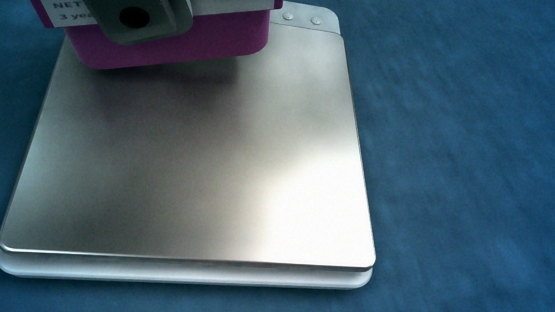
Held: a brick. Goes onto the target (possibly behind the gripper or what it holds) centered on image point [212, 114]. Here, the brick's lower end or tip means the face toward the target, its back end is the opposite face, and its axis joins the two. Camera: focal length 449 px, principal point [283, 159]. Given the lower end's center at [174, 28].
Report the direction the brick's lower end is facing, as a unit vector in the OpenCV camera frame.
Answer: [-0.08, 0.46, 0.88]
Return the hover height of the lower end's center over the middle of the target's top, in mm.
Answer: 12.2
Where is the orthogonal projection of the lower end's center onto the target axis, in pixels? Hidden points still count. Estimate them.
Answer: [215, 89]
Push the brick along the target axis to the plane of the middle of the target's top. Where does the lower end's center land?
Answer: [173, 56]
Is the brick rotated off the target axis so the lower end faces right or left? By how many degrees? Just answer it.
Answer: 8° right
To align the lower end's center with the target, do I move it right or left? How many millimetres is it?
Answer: 13.8 mm right
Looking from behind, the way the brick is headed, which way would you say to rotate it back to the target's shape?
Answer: Clockwise.
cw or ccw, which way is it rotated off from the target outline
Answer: ccw
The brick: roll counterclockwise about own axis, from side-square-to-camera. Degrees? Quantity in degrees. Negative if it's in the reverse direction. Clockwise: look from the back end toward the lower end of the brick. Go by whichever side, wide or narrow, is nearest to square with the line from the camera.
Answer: -4
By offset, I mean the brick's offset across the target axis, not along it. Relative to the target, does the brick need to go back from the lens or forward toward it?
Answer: Forward toward the lens, 23.6 mm.
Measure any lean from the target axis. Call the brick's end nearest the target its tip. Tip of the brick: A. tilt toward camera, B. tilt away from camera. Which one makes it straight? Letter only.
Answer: A
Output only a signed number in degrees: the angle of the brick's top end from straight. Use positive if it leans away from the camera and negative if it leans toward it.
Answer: -5
